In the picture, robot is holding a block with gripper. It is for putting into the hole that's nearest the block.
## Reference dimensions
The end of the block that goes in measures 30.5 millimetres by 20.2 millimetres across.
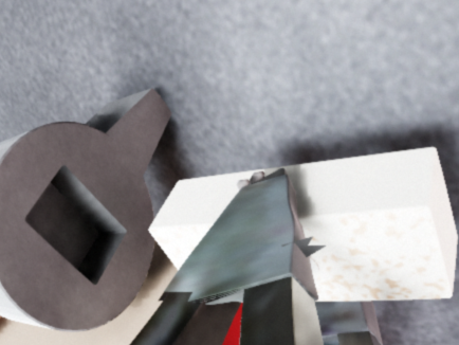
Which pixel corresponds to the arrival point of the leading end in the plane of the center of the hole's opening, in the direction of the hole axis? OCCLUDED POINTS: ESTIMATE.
[115, 244]
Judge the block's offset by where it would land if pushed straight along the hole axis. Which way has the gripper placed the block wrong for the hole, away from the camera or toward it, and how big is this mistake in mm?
Away from the camera, 14.5 mm.
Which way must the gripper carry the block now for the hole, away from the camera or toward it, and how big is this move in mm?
Toward the camera, 14.5 mm.
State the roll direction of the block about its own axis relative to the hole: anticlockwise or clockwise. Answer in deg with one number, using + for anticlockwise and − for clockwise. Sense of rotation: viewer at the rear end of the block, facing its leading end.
-5
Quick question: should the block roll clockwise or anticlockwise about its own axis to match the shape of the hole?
Anticlockwise
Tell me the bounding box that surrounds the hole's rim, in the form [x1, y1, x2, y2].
[23, 163, 127, 286]
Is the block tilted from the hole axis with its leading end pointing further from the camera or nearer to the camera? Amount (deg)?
6° nearer
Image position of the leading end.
[188, 241]
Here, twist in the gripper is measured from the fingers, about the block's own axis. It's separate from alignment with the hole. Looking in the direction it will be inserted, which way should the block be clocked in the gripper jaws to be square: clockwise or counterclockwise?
Counterclockwise
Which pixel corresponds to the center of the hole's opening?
[79, 225]
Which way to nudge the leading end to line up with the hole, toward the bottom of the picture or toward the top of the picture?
Up
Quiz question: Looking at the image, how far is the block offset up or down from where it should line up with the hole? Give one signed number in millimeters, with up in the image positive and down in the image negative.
-6.6 mm
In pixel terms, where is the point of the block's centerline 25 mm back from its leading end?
[263, 237]
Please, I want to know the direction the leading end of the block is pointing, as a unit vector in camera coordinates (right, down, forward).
[-0.86, 0.11, 0.50]
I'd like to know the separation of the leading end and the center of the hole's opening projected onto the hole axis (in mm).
34.3
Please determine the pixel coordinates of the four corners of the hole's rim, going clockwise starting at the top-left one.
[63, 163], [127, 230], [95, 286], [23, 219]
